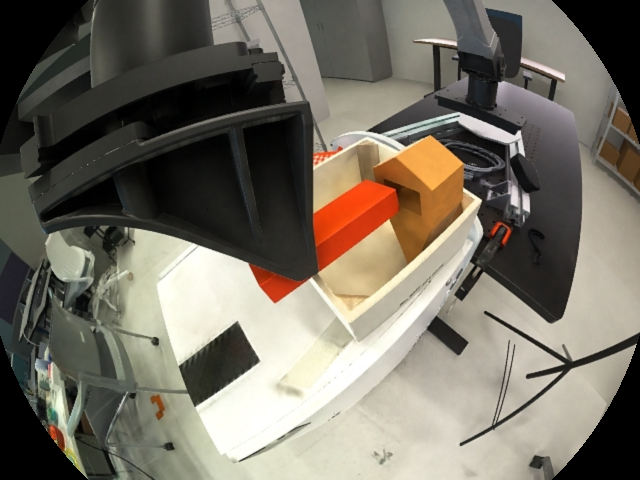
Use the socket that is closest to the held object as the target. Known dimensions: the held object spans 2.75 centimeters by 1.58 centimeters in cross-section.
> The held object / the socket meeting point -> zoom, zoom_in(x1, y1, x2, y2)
zoom_in(310, 120, 480, 290)
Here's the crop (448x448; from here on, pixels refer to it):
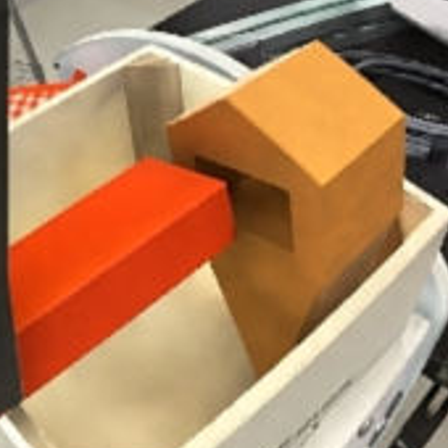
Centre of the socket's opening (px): (243, 202)
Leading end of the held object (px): (191, 195)
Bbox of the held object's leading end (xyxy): [146, 155, 238, 239]
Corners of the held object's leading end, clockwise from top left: (146, 155), (227, 181), (238, 239), (162, 207)
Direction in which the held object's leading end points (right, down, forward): [0.80, -0.56, 0.21]
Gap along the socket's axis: 6.0 mm
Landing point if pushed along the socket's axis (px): (208, 183)
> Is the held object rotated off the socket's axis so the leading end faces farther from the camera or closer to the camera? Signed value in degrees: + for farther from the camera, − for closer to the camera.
+1
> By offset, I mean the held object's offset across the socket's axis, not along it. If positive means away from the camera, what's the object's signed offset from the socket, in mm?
+7.4 mm
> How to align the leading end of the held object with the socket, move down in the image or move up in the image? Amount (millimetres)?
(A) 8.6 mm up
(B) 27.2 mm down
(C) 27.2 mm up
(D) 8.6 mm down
D
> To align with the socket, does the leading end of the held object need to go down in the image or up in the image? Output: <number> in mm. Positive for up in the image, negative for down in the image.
-8.6
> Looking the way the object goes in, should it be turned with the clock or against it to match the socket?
With it
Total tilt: 1°
